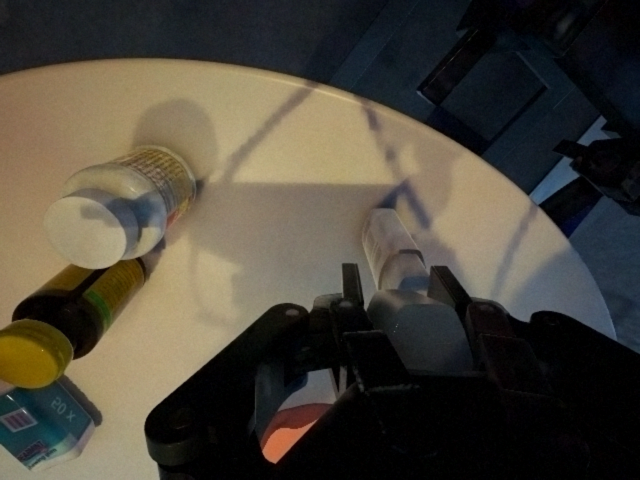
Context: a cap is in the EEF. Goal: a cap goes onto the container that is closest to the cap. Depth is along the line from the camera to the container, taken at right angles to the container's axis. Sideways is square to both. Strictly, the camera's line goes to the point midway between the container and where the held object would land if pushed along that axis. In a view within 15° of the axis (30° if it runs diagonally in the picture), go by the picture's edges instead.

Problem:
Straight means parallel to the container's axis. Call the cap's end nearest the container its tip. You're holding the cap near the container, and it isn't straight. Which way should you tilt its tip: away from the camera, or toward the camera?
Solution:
toward

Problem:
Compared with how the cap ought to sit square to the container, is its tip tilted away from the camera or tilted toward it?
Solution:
Away from the camera

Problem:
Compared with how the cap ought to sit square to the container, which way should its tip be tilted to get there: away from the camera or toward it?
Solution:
Toward it

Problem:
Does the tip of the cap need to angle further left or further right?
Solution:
Further right

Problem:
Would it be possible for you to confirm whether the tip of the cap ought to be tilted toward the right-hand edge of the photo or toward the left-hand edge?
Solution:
It ought to be tilted toward the right-hand edge.

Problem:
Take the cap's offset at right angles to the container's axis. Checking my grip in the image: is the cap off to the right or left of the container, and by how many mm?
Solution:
Left, 13.8 mm

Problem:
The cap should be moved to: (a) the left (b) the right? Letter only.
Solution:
b

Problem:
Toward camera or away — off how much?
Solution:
19.3 mm toward the camera.

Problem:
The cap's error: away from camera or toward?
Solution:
Toward the camera.
